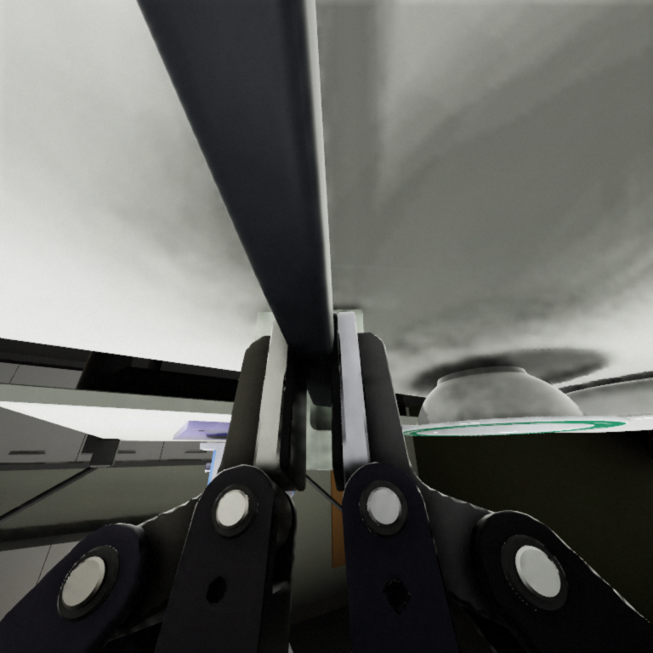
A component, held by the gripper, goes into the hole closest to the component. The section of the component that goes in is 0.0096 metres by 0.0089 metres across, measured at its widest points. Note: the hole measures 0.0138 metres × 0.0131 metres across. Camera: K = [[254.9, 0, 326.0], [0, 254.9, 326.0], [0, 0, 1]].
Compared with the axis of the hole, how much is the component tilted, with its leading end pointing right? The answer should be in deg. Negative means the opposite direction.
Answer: -1

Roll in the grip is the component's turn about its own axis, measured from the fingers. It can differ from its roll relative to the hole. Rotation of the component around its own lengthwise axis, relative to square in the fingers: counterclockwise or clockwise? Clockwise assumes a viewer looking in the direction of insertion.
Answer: Clockwise

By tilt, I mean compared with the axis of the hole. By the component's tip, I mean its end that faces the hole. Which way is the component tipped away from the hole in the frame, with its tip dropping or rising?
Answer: dropping

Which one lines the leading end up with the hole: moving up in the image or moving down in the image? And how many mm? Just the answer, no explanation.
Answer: Down, 5.0 mm

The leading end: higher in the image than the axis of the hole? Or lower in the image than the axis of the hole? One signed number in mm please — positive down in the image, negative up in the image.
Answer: -5.0

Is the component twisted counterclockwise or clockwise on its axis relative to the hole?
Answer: Clockwise

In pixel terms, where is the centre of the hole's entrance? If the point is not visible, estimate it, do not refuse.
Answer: (326, 413)

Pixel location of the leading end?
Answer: (324, 395)

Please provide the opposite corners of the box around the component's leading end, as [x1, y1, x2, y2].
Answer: [311, 383, 337, 408]

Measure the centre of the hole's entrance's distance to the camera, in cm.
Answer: 11.0 cm

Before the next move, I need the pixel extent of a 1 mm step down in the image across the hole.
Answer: 2.6

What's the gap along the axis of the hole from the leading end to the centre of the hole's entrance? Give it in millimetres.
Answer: Can't tell exactly from nearly end-on: probably 7 to 19 mm. A look from the side would help.

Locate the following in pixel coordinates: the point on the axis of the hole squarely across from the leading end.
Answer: (324, 409)
